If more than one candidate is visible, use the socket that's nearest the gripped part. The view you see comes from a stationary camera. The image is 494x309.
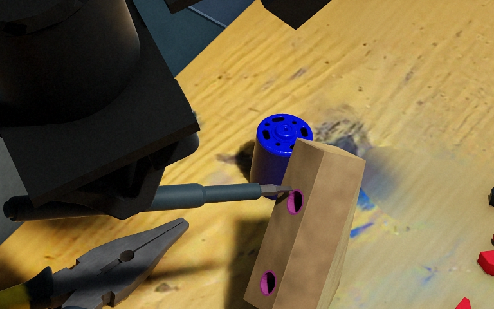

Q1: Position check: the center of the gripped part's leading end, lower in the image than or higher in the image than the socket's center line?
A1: Higher
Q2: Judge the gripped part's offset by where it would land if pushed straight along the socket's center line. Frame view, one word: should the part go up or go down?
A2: down
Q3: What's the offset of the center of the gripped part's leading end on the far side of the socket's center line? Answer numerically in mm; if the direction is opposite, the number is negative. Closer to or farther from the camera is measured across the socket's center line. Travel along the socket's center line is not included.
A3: 1.6
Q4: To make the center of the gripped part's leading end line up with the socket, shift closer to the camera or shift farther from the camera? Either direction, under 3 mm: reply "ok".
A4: ok
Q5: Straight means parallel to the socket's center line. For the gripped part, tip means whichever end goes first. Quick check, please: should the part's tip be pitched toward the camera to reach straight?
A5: No
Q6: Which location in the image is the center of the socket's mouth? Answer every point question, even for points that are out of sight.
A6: (295, 202)
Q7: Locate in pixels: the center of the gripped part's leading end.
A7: (291, 188)
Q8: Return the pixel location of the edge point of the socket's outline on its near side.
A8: (302, 203)
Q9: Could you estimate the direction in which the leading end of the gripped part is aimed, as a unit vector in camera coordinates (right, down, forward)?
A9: [0.84, -0.05, 0.54]
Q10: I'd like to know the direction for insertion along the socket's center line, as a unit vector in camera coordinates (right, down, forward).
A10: [0.77, 0.17, 0.61]
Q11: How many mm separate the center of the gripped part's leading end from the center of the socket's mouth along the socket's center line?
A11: 2.1 mm
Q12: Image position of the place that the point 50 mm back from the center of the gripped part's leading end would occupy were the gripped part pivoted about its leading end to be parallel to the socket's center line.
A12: (200, 168)
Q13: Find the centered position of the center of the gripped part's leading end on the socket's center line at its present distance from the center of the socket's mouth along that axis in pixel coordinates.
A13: (291, 201)
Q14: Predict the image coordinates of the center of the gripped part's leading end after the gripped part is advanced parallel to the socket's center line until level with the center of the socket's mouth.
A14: (295, 189)
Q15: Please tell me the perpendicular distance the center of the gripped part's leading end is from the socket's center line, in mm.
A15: 5.6 mm
